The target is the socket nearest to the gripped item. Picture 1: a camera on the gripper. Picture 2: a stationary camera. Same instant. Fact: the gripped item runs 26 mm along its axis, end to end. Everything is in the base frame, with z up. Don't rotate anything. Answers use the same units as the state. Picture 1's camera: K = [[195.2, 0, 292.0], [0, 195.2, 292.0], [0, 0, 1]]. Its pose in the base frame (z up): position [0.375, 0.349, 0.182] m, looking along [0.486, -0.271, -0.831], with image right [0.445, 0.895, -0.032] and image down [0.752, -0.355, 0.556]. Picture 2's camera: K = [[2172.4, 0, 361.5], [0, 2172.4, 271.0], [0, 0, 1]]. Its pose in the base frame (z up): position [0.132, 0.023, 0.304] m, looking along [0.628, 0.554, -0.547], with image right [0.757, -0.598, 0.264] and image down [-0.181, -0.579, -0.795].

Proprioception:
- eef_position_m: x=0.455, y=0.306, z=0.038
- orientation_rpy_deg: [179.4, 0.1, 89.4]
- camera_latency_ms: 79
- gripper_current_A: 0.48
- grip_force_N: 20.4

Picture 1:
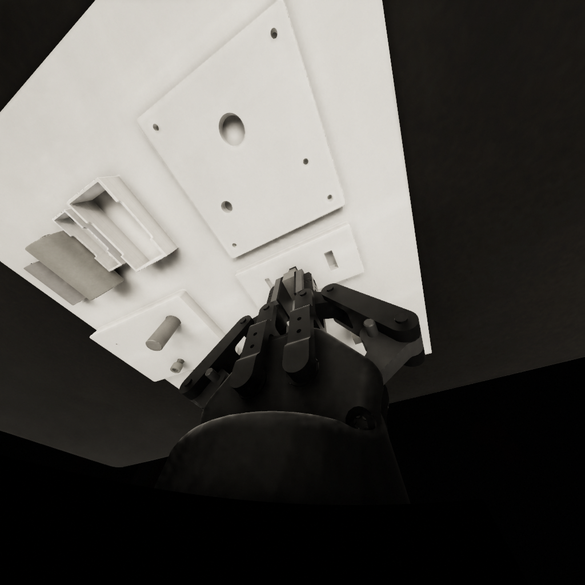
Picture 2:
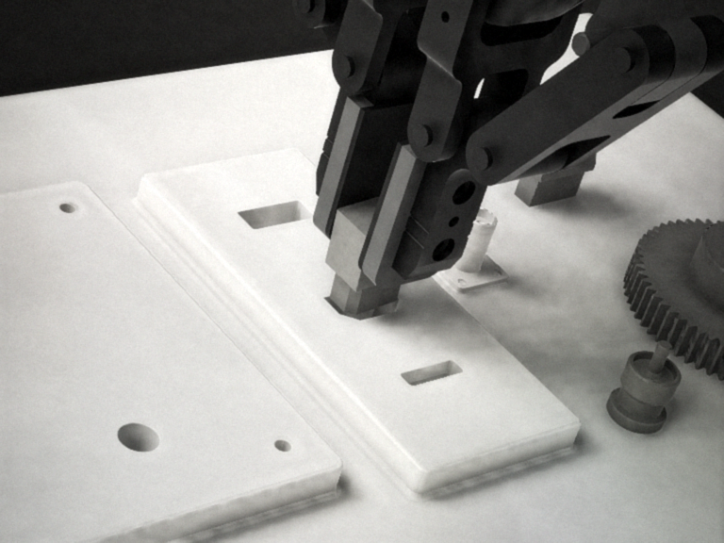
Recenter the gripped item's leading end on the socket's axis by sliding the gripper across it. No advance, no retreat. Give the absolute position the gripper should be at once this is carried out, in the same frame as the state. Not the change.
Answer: x=0.455, y=0.306, z=0.038
